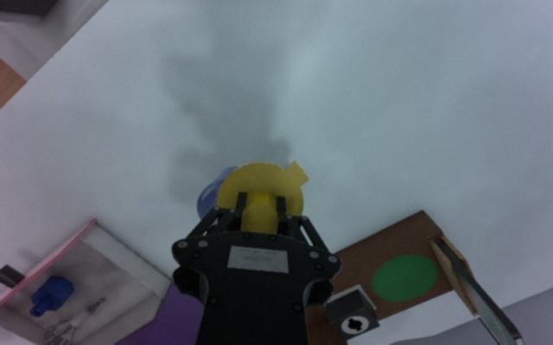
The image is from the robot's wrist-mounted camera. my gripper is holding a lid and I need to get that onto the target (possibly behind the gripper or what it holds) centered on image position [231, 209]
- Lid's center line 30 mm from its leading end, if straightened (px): (259, 221)
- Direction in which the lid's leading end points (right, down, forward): [-0.04, -0.27, 0.96]
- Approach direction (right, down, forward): [-0.02, -0.43, 0.90]

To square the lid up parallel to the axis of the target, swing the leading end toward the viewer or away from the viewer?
Toward
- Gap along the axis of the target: 29 mm
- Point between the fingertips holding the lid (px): (260, 202)
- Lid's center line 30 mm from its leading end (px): (259, 214)
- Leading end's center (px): (260, 199)

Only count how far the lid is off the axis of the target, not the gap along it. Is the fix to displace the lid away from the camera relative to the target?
Yes

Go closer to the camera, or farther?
Farther.
